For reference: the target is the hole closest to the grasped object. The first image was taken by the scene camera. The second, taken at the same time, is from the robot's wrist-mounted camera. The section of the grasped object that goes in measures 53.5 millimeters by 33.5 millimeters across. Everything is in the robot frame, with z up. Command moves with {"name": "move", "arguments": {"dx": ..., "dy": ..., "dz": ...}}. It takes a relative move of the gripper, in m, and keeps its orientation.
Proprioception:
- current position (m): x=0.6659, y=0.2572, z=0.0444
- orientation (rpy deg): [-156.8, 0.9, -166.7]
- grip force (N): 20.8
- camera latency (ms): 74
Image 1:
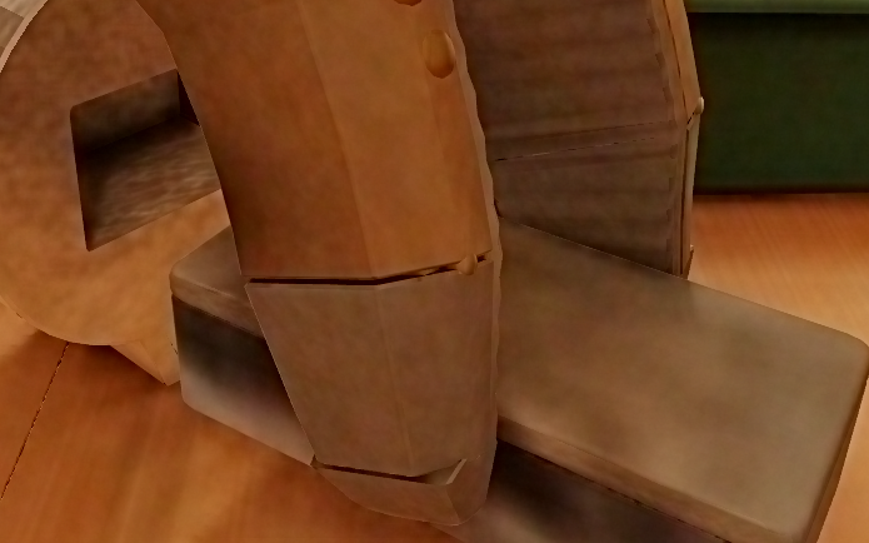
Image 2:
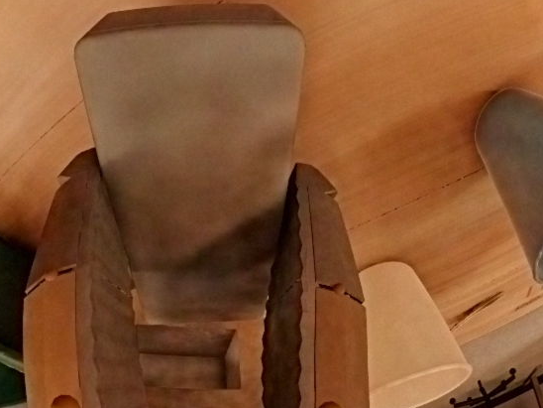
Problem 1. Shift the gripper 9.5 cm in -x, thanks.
{"name": "move", "arguments": {"dx": -0.0950, "dy": 0.0000, "dz": 0.0000}}
